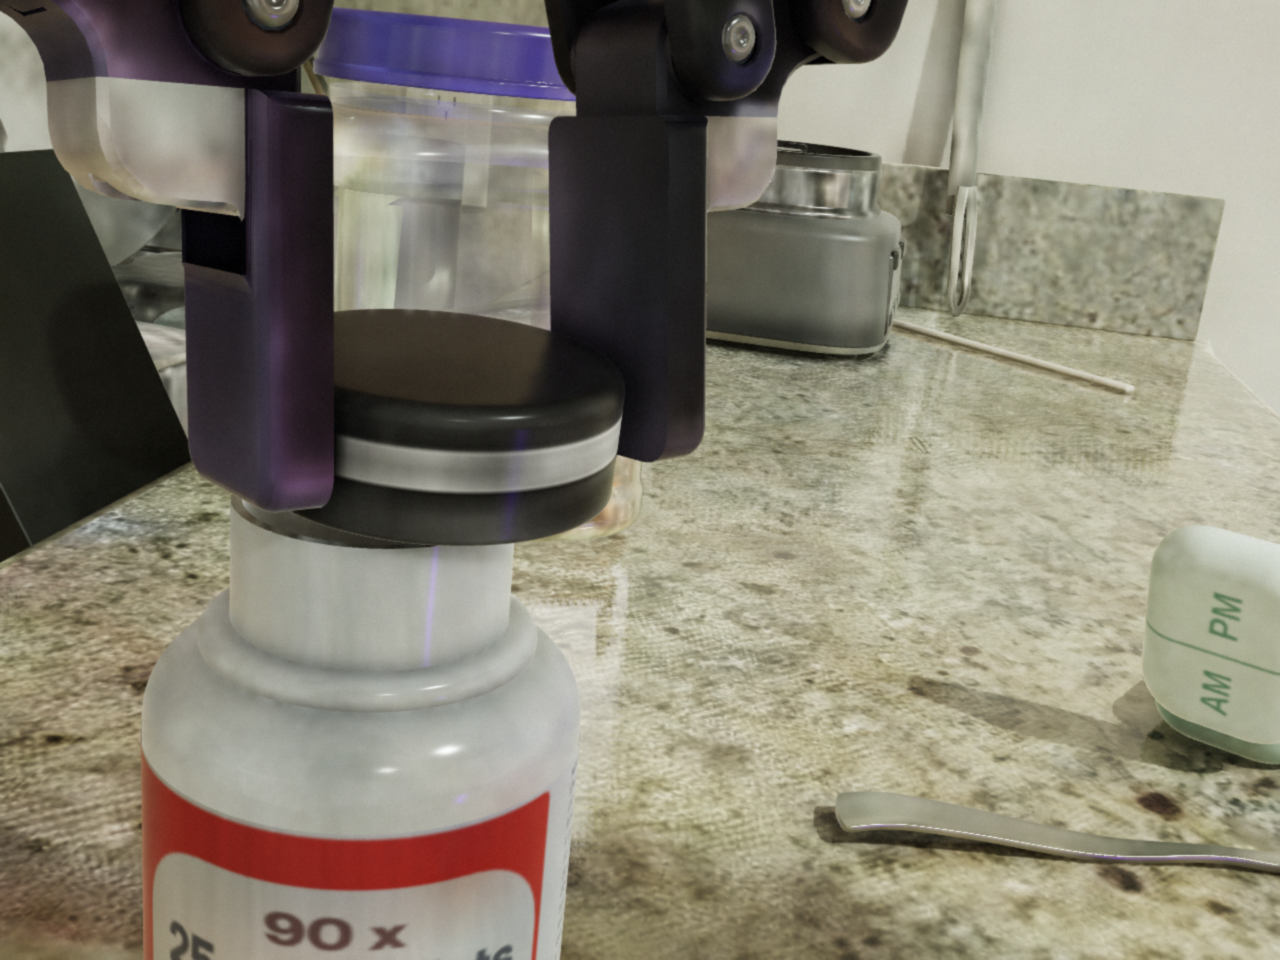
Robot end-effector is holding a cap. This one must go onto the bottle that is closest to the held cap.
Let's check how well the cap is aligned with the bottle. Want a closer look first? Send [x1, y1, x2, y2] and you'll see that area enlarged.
[80, 170, 810, 900]
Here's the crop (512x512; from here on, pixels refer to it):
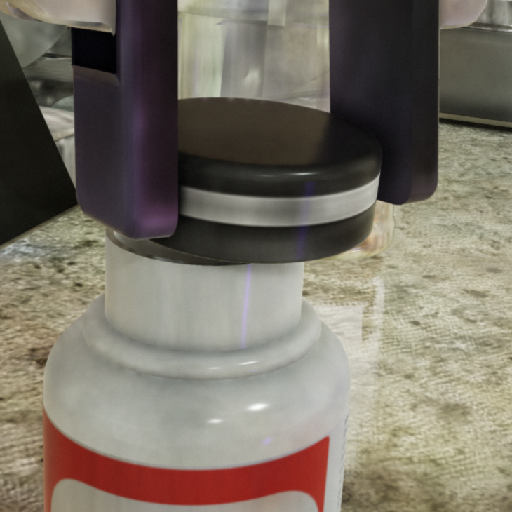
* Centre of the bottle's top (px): (207, 230)
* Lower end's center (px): (247, 214)
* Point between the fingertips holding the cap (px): (267, 213)
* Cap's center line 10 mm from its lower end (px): (252, 154)
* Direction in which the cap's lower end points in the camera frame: [-0.12, 0.93, 0.34]
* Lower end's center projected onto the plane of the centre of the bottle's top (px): (246, 235)
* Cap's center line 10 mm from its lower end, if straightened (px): (250, 153)

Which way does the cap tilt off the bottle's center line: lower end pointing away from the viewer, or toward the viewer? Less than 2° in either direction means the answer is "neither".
Away

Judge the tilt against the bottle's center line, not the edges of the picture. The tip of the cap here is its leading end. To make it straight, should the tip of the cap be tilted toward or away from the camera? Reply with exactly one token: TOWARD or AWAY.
TOWARD

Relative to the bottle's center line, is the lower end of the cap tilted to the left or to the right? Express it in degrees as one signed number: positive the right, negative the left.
-1

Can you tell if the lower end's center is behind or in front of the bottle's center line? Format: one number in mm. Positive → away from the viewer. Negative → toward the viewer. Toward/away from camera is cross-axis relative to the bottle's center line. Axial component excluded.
-1.7
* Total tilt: 3°
